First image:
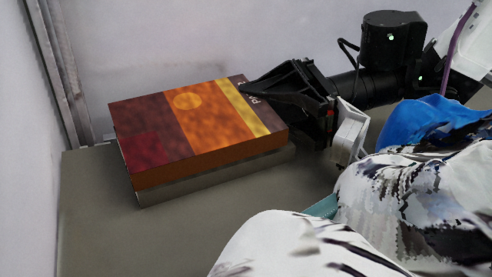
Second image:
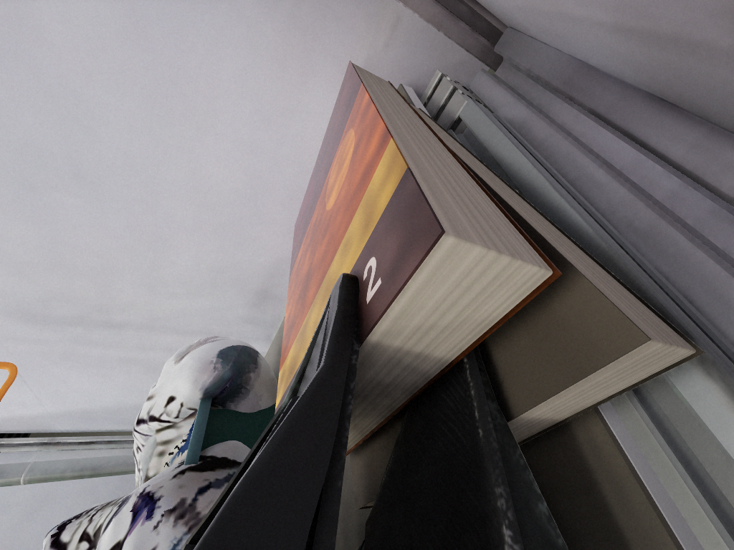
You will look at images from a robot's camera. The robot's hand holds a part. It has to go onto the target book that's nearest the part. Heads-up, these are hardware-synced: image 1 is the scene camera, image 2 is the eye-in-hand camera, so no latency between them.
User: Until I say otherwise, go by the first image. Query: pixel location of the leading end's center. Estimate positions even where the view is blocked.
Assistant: (197, 132)
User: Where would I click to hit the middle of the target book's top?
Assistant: (203, 136)
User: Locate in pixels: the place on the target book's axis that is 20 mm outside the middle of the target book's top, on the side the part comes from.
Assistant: (203, 123)
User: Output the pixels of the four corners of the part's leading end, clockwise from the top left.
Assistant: (112, 120), (242, 89), (287, 145), (135, 192)
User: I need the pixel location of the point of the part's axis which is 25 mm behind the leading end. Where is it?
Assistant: (196, 117)
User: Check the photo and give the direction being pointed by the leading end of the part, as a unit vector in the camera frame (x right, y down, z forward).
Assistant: [-0.04, 0.75, 0.66]
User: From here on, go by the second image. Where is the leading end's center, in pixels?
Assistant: (365, 241)
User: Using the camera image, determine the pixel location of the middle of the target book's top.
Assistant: (377, 254)
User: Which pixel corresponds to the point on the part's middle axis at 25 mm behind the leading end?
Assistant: (322, 228)
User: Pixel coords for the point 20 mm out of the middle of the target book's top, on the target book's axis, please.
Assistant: (344, 245)
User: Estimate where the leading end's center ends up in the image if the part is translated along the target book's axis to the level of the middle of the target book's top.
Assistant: (376, 244)
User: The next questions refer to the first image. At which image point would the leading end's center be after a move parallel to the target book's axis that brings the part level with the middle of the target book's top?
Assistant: (197, 136)
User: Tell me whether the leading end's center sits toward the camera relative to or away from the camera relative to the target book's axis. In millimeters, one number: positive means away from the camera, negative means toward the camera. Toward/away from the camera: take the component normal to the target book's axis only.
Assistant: -0.8
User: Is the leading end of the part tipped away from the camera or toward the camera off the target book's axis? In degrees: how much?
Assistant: Away, 1.8°
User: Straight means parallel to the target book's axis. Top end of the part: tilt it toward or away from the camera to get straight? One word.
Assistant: away
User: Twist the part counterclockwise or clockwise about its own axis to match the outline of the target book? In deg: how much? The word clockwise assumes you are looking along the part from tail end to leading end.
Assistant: Counterclockwise, 1.4°
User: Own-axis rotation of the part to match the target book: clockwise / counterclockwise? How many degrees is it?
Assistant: Counterclockwise, 1.4°
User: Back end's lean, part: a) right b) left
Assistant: b
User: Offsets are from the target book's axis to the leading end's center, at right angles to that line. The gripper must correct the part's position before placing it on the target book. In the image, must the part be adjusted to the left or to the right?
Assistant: To the right
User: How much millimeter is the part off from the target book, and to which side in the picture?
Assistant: 7.6 mm to the left
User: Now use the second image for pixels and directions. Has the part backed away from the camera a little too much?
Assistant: Yes
